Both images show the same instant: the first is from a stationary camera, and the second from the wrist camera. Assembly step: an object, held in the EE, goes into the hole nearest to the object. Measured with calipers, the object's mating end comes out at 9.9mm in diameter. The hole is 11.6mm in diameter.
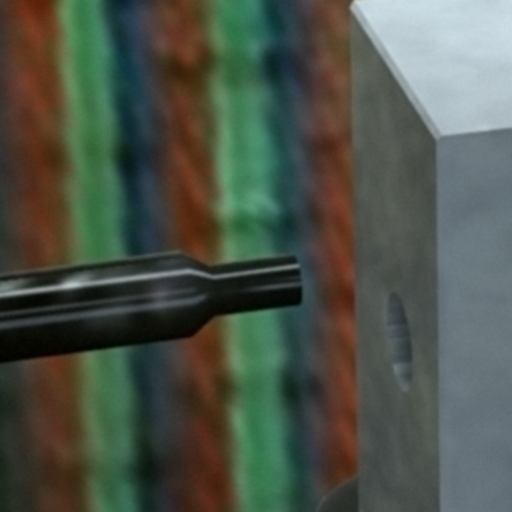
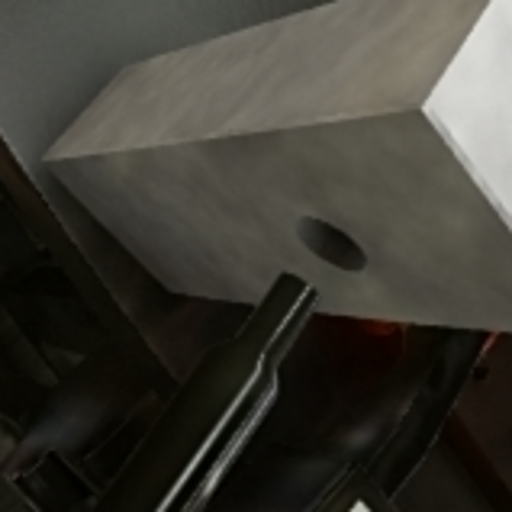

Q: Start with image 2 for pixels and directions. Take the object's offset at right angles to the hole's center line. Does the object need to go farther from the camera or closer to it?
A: Farther from the camera, by 8.6 mm.
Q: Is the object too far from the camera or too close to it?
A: Too close to the camera, by 8.6 mm.
